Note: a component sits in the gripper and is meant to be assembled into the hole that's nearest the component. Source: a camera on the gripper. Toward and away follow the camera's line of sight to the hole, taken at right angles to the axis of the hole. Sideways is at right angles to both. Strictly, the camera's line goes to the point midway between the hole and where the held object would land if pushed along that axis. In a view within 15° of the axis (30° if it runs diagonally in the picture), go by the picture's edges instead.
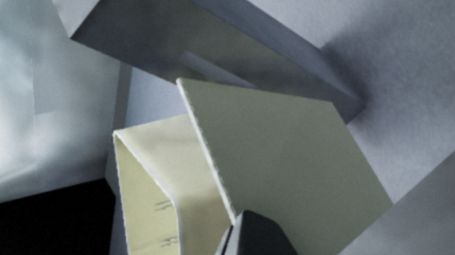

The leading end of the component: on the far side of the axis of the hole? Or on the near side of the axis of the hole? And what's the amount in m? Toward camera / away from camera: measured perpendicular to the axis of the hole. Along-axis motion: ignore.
near side, 0.0047 m

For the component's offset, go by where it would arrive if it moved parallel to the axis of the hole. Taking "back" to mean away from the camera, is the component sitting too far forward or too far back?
too far forward

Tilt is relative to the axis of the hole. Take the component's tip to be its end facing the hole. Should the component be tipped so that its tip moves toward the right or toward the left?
Its tip should move toward the left.

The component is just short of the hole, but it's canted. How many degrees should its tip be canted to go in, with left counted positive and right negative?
+6.2°

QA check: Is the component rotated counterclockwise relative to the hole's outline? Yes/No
Yes

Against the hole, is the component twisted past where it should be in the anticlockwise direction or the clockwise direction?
anticlockwise
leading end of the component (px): (259, 92)
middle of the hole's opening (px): (244, 87)
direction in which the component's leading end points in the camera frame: [-0.29, -0.75, 0.59]
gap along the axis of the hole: 0.0090 m
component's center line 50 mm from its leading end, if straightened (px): (337, 203)
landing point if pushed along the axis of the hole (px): (248, 75)
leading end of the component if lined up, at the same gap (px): (256, 104)
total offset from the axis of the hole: 0.0058 m
